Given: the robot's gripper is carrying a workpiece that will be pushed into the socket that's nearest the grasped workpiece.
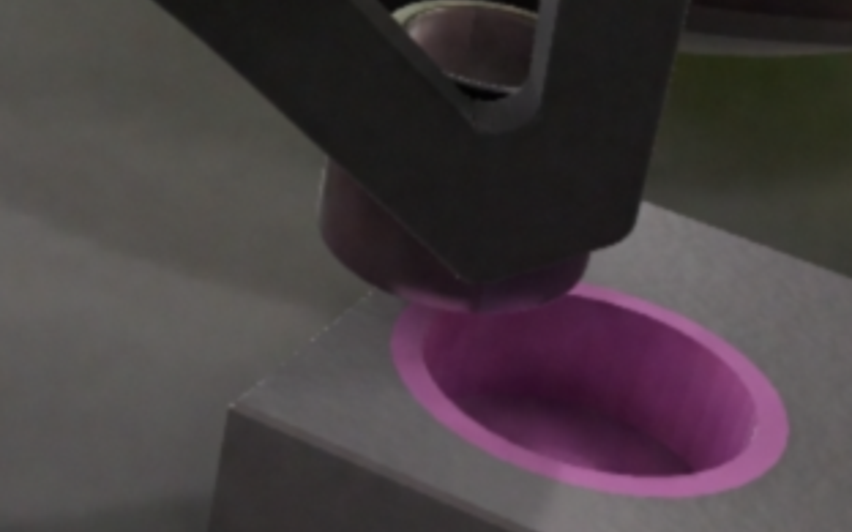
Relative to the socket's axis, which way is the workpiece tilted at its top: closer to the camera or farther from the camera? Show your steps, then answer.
If it were straight, the workpiece would be seen about 64° from end-on
It's seen about 60° from end-on
Its top leans 64 - 60 = 4° closer to the camera, so its leading end points farther from the camera
Answer: Closer

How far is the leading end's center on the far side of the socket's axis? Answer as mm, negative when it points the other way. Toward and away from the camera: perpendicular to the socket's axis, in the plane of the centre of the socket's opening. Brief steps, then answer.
Leading end at (451, 239), socket at (590, 376)
Gap along the axis ≈ 5.4 mm
Pushed straight in, it lands at (439, 291)
Its miss has a component of 44.7 px farther from the camera
Scale that way ≈ 5.31 px/mm
Offset = 44.7 / 5.31 = 8.4 mm
Answer: +8.4

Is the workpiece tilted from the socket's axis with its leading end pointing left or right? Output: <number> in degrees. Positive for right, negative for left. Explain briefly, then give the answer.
Leading end at (451, 239)
10 mm back along its center line: (472, 140)
If it were straight, that would be at (475, 137)
The difference has a component of 2.1 px left
At about 11.55 px/mm, that's 2.1 / 11.55 = 0.2 mm
Its top leans asin(0.2 / 10) = 1° that way, so its leading end points right
Answer: +1

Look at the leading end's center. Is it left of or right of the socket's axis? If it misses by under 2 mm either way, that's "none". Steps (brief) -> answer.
Leading end at (451, 239), socket at (590, 376)
Gap along the axis ≈ 5.4 mm
Pushed straight in, it lands at (439, 291)
Its miss has a component of 167.2 px left
Scale that way ≈ 11.27 px/mm
Offset = 167.2 / 11.27 = 14.8 mm
Answer: Left

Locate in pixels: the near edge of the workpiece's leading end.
(427, 309)

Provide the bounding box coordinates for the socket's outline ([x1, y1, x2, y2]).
[421, 290, 756, 476]

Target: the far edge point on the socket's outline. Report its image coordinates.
(603, 300)

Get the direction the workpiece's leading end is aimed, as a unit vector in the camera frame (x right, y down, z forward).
[-0.16, 0.80, 0.58]
